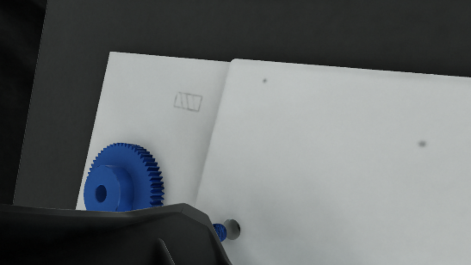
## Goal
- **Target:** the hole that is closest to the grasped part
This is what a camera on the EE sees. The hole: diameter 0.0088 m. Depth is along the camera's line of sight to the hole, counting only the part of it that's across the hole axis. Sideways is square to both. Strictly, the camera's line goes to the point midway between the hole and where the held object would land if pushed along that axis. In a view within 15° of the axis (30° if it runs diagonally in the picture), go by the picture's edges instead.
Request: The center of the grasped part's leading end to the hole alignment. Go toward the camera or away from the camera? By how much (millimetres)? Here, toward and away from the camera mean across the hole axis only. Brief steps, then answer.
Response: Leading end at (218, 232), hole at (231, 229)
Gap along the axis ≈ 5.0 mm
Pushed straight in, it lands at (224, 230)
Its miss has a component of 6.8 px away from the camera
Scale that way ≈ 1.91 px/mm
Offset = 6.8 / 1.91 = 3.6 mm
Answer: toward, 3.6 mm
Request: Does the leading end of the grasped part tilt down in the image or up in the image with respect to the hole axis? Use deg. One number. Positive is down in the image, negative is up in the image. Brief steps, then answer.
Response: Leading end at (218, 232)
10 mm back along its center line: (207, 235)
If it were straight, that would be at (205, 236)
The difference has a component of 1.0 px up in the image
At about 2.56 px/mm, that's 1.0 / 2.56 = 0.4 mm
Its tail end leans asin(0.4 / 10) = 2° that way, so its leading end points down in the image
Answer: 2
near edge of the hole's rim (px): (239, 226)
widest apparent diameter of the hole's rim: 21 px
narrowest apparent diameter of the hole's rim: 17 px
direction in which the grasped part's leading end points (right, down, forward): [0.47, 0.14, 0.87]
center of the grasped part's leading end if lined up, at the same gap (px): (225, 231)
